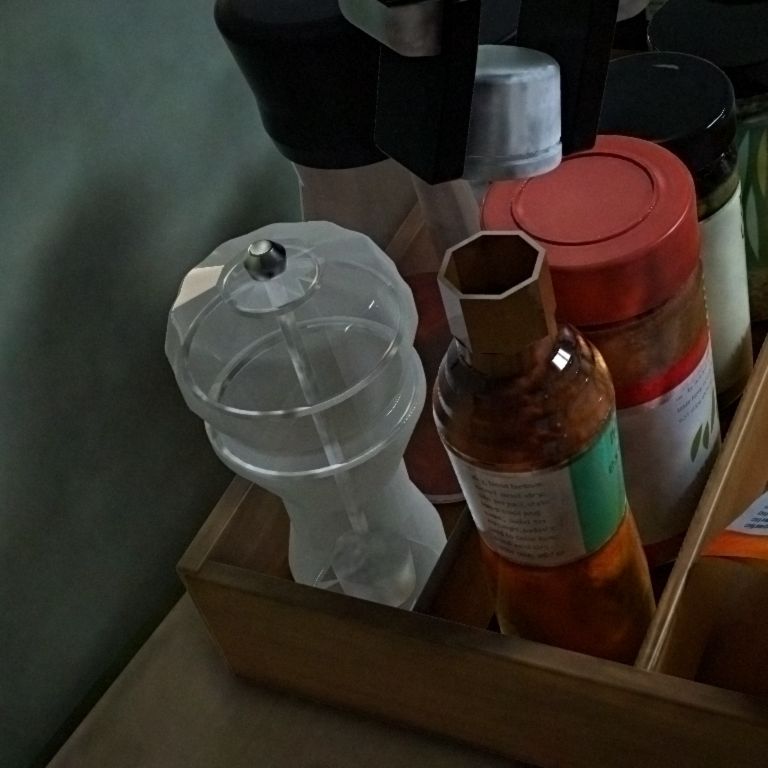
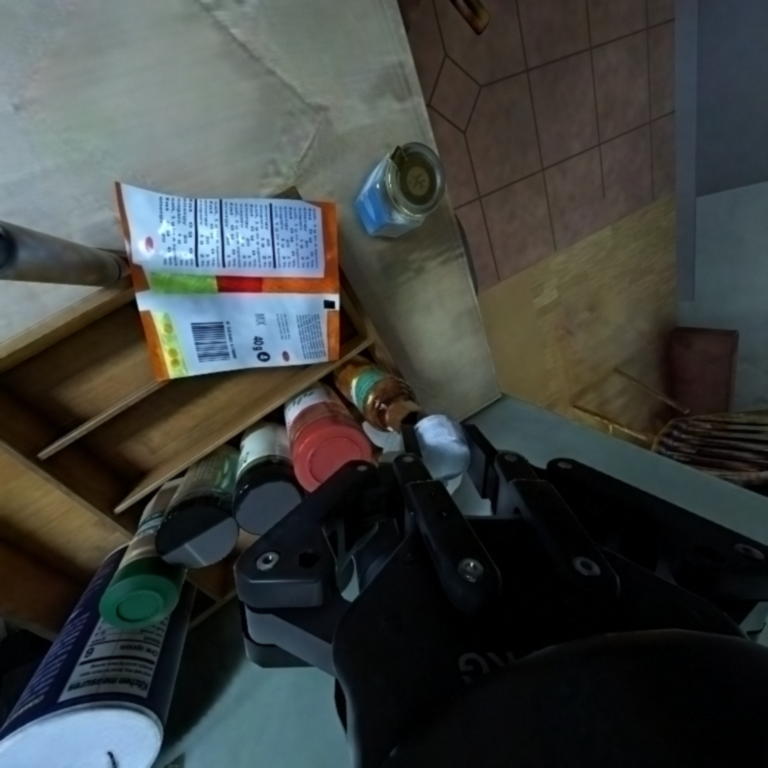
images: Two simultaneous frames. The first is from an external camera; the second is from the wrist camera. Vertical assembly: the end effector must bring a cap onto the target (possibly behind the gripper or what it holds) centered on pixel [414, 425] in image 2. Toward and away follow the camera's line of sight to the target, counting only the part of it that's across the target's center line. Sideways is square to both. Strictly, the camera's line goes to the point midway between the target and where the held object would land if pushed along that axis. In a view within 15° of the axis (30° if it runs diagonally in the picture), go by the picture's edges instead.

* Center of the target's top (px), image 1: [491, 264]
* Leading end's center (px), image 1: [487, 158]
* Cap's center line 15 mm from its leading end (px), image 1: [489, 85]
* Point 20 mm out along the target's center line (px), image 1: [475, 191]
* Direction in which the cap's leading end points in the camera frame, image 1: [0.01, 0.90, 0.44]
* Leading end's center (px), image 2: [436, 437]
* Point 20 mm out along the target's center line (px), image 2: [429, 438]
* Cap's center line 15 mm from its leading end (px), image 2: [441, 454]
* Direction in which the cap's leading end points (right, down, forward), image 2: [-0.02, -0.40, 0.92]
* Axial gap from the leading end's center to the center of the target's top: 30.0 mm
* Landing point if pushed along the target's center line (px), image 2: [412, 418]
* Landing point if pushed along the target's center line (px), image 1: [511, 270]
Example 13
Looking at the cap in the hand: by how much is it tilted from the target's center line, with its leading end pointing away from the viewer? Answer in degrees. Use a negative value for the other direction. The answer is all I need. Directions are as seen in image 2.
9
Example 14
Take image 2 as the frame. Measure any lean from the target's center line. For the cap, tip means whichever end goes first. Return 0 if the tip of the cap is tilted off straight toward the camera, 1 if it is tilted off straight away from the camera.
1
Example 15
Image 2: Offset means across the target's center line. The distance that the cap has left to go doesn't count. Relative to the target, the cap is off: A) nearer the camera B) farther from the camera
A
